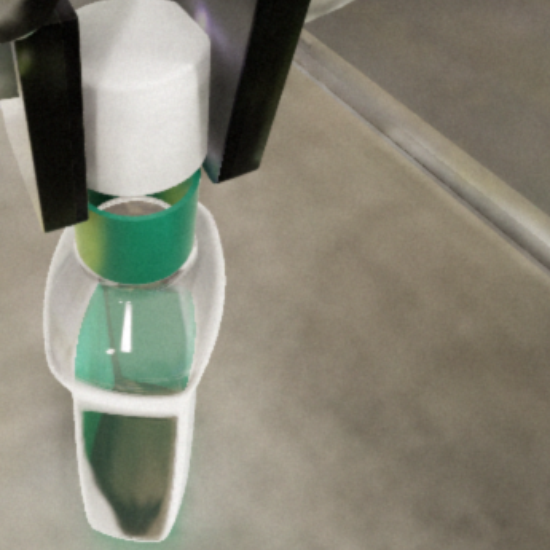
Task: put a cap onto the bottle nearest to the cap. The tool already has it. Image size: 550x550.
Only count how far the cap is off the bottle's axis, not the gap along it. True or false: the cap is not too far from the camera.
False
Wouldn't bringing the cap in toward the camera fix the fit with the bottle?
Yes
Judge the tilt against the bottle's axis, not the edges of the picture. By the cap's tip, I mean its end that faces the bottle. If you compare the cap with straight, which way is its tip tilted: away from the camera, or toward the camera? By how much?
Toward the camera, 4 degrees
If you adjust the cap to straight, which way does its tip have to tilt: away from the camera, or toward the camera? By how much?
Away from the camera, 4 degrees
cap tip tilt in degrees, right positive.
3
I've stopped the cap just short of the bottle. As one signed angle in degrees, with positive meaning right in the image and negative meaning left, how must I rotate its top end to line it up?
3°
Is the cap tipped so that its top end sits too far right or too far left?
left
